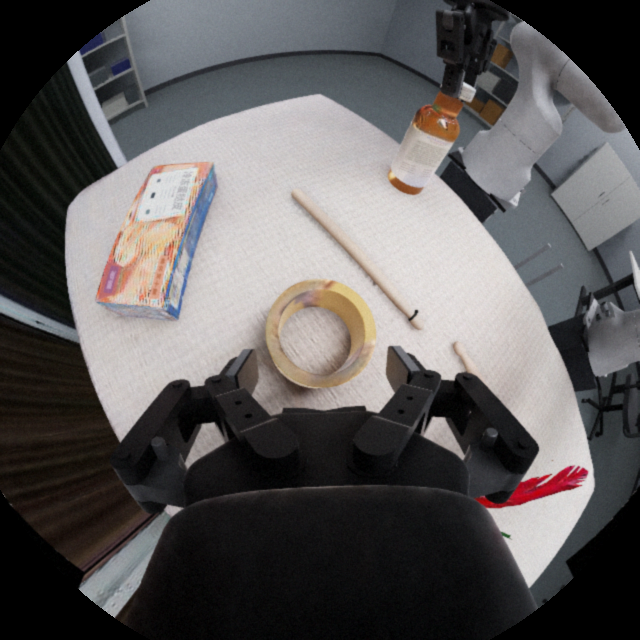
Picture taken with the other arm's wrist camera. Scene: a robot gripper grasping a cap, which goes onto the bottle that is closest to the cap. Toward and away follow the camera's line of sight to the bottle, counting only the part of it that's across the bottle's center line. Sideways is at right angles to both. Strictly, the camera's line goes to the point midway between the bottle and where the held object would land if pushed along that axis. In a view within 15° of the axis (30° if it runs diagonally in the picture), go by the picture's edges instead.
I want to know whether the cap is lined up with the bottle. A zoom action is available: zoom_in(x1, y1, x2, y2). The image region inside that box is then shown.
zoom_in(410, 50, 510, 150)
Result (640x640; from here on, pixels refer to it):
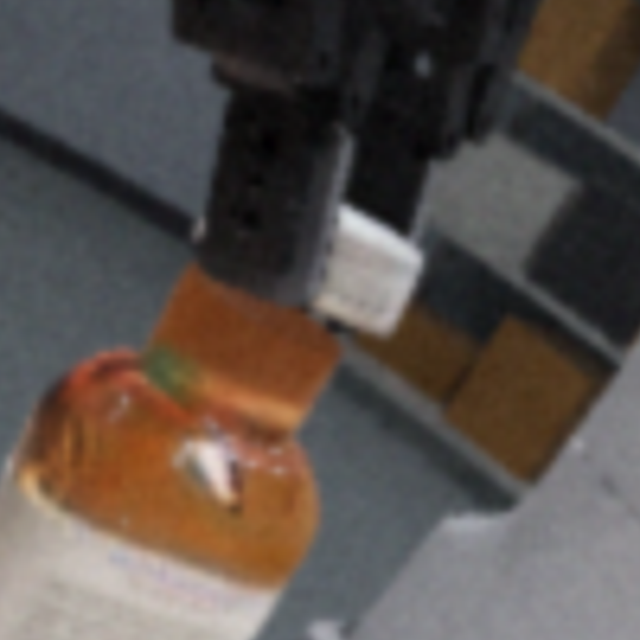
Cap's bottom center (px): [293, 283]
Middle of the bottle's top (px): [265, 307]
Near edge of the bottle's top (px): [257, 323]
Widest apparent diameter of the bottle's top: 180 px
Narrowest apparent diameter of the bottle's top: 33 px
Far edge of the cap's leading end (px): [300, 271]
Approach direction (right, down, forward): [-0.13, 0.28, 0.95]
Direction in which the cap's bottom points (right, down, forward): [-0.09, 0.34, 0.94]
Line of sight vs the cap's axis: 80.5°
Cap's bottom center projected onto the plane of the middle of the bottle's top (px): [275, 316]
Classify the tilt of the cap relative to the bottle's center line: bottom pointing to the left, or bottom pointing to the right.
Right
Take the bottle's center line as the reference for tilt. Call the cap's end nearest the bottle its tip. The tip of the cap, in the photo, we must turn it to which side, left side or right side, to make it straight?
left
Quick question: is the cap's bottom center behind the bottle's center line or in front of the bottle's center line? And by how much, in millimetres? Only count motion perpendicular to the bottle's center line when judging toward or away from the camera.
Unclear from this view: somewhere between 7.0 mm in front and 20.0 mm behind. A closer look or another angle would help.
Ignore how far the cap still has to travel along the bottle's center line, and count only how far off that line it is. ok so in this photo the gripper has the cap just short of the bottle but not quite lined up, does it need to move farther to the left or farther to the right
farther to the left
